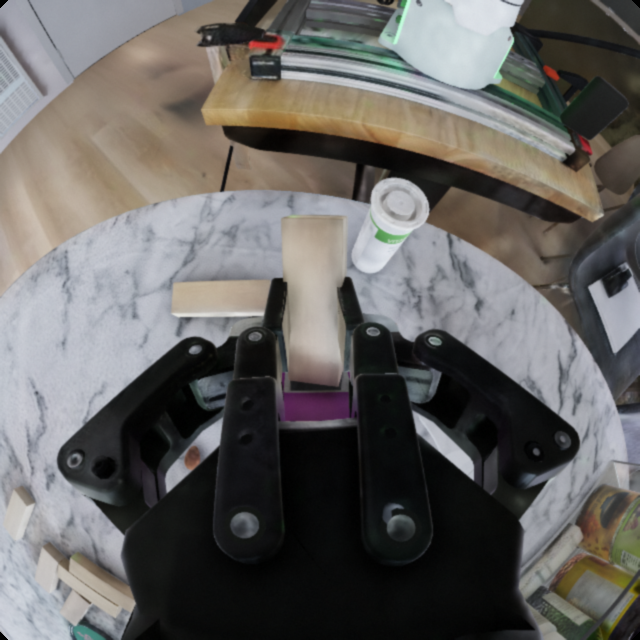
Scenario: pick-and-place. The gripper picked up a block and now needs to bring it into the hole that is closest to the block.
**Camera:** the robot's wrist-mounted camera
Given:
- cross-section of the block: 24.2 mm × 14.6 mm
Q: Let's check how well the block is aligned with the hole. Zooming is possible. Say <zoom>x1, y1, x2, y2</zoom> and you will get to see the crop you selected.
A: <zoom>220, 220, 460, 460</zoom>
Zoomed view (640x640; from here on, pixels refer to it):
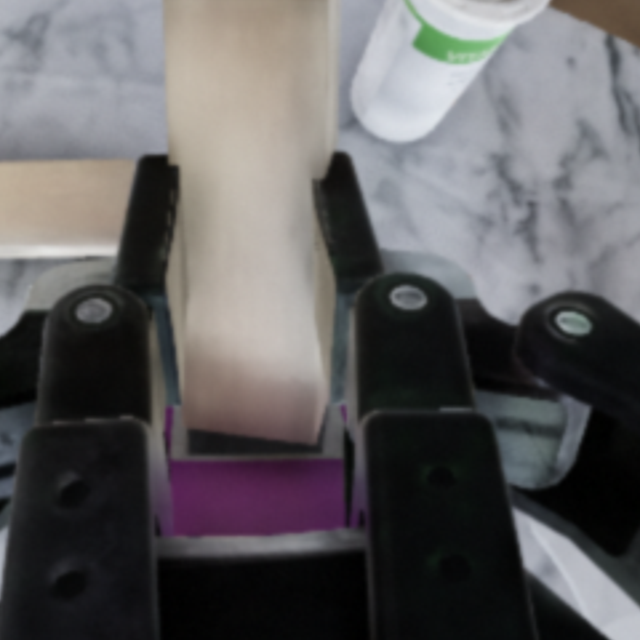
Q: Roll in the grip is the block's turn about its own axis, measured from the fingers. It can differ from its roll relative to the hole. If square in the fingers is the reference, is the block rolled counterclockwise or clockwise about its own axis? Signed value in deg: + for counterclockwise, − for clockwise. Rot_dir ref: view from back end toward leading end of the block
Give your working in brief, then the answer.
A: Across its leading end, its midline runs from (193, 406) to (322, 422)
Square in the fingers, that would run from (190, 415) to (322, 412)
So it's rolled about 15° clockwise
Final answer: -15
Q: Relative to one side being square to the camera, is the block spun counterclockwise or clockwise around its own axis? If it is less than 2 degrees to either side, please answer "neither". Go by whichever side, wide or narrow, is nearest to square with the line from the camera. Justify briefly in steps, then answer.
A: Across its leading end, its midline runs from (193, 406) to (322, 422)
Square to the camera, that would run from (190, 414) to (322, 413)
So it's rolled about 13° clockwise
Final answer: Clockwise
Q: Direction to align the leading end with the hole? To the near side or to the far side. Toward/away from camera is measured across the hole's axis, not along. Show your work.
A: Leading end at (256, 414), hole at (259, 428)
Gap along the axis ≈ 5.2 mm
Pushed straight in, it lands at (256, 438)
Its miss has a component of 10.2 px to the near side
Scale that way ≈ 2.76 px/mm
Offset = 10.2 / 2.76 = 3.7 mm
Final answer: Far side
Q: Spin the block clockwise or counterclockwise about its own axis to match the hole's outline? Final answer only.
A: Counterclockwise
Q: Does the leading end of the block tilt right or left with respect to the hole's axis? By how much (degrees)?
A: Right, 1 degree
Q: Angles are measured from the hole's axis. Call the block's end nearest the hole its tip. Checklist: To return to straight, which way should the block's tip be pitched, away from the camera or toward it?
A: The tip should be pitched 4° toward the camera.
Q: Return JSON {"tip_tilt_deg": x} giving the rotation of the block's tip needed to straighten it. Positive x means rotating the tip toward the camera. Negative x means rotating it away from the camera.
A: {"tip_tilt_deg": 4}
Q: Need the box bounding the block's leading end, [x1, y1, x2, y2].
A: [181, 385, 328, 446]
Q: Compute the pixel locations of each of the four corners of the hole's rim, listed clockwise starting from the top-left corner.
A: (186, 404), (326, 403), (339, 453), (184, 455)
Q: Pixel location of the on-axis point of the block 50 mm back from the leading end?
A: (255, 149)
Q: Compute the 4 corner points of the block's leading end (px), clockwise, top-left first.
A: (204, 385), (328, 400), (315, 446), (181, 428)
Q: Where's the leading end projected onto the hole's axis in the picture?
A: (260, 404)
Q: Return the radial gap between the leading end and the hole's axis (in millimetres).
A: 3.7 mm
